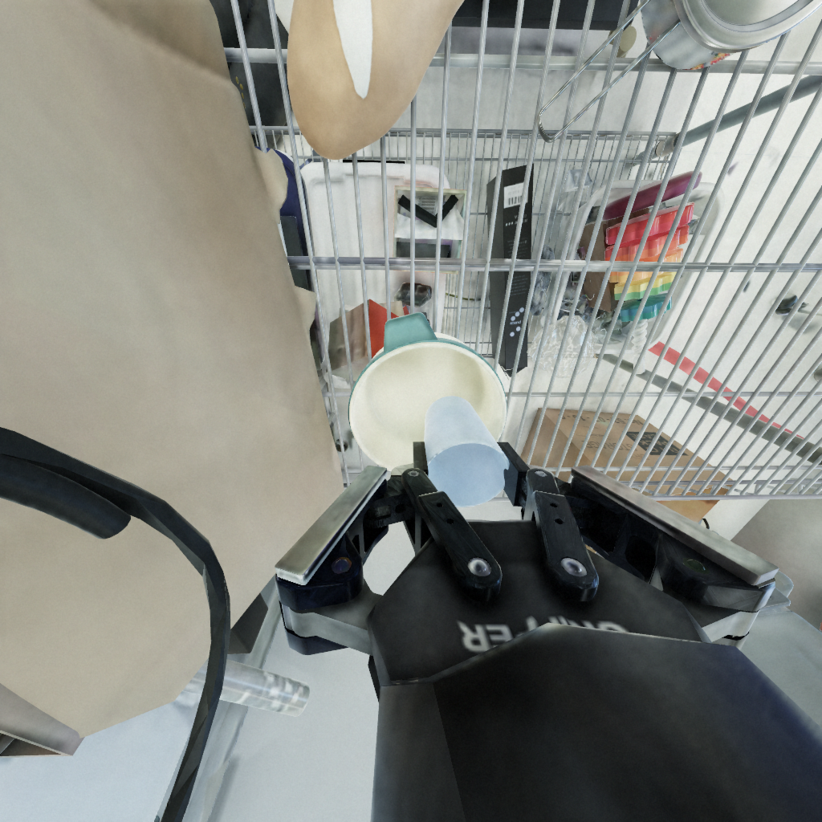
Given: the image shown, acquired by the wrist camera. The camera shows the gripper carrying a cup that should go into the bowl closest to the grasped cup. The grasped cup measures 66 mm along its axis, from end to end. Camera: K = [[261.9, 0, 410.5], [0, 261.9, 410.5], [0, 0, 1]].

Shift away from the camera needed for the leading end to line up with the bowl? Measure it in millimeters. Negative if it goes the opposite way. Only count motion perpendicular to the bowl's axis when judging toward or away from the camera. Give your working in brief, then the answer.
Leading end at (449, 417), bowl at (428, 421)
Gap along the axis ≈ 2.1 mm
Pushed straight in, it lands at (449, 415)
Its miss has a component of 1.5 px toward the camera
Scale that way ≈ 1.07 px/mm
Offset = 1.5 / 1.07 = 1.4 mm
Answer: +1.4
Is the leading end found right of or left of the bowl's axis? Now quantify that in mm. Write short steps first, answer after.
Leading end at (449, 417), bowl at (428, 421)
Gap along the axis ≈ 2.1 mm
Pushed straight in, it lands at (449, 415)
Its miss has a component of 21.7 px right
Scale that way ≈ 1.26 px/mm
Offset = 21.7 / 1.26 = 17.2 mm
Answer: Right, 17.2 mm
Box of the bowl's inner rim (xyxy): [352, 347, 503, 477]
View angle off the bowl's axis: 32°
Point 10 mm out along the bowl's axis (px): (429, 428)
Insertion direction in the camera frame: [-0.02, -0.49, 0.87]
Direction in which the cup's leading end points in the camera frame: [-0.01, -0.49, 0.87]
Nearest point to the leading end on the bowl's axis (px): (428, 423)
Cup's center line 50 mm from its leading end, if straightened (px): (461, 458)
